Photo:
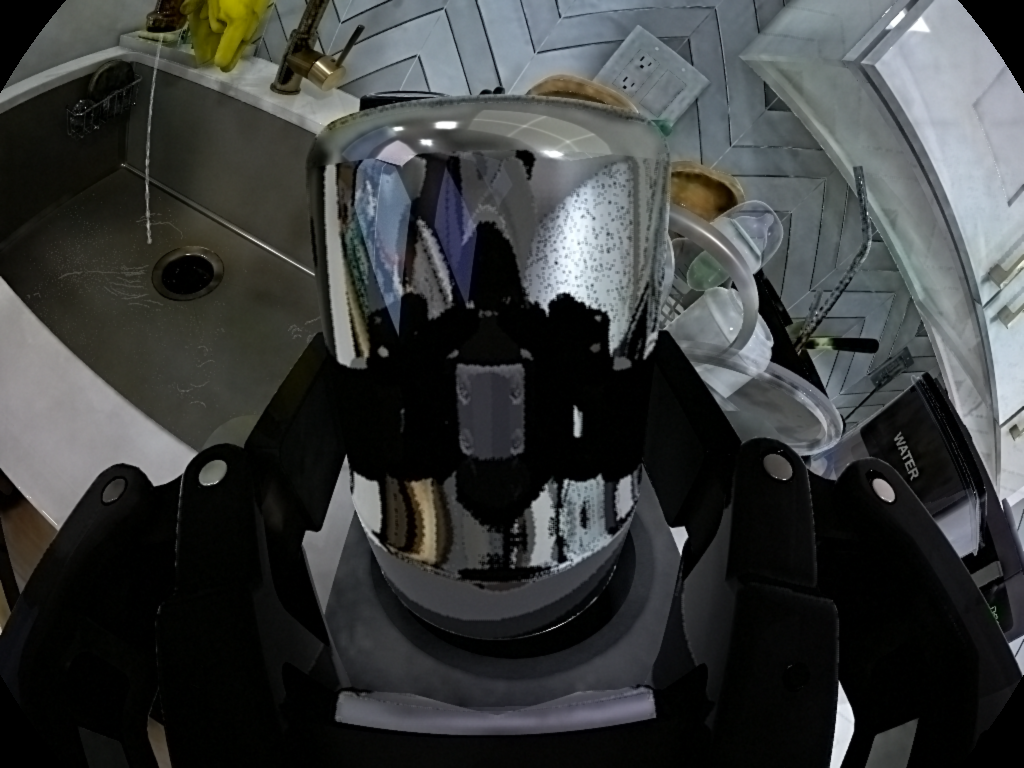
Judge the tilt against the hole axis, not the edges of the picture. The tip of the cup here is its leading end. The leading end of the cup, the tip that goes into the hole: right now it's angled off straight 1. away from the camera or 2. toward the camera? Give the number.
1

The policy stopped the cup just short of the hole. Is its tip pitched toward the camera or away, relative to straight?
Its tip is pitched away from the camera.

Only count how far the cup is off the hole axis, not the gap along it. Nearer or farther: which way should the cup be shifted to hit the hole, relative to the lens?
Nearer

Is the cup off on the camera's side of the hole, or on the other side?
the other side

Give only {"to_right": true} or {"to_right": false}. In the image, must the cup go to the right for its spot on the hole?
{"to_right": true}
